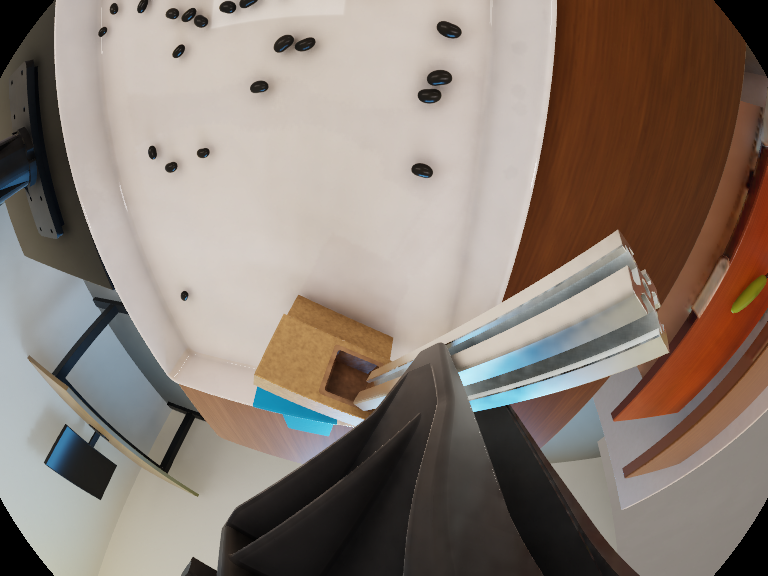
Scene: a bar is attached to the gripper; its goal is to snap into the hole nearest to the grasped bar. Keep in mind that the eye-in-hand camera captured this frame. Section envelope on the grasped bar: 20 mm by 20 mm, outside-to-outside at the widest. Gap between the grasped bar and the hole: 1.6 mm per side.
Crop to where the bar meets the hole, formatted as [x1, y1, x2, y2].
[270, 270, 460, 460]
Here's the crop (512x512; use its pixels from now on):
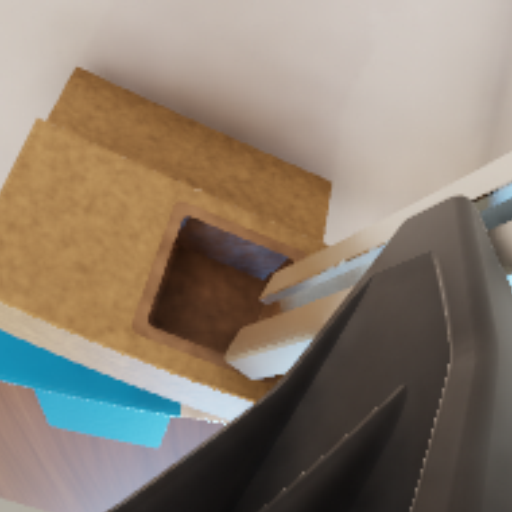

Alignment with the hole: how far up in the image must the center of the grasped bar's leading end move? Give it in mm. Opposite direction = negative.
+9.6

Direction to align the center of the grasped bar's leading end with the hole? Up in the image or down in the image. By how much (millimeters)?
up, 9.6 mm

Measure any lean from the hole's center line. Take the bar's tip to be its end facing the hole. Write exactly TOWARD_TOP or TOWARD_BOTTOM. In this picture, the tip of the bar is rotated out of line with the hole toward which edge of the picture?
TOWARD_TOP

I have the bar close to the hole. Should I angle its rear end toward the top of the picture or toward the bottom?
Top

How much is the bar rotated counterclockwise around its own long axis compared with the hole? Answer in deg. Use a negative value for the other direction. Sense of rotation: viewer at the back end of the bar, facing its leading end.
-13

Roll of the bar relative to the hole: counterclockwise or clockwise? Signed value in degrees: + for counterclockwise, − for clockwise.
-13

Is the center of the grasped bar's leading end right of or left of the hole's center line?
right

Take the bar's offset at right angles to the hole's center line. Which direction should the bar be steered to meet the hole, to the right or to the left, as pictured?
It should be steered to the left.

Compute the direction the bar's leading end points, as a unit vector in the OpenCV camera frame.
[-0.45, 0.43, 0.78]

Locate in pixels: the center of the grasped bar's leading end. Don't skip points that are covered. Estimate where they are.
(294, 344)

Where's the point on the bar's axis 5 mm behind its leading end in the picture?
(306, 340)

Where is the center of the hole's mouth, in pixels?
(224, 291)

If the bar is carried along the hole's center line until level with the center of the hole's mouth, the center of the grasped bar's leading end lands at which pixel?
(286, 349)
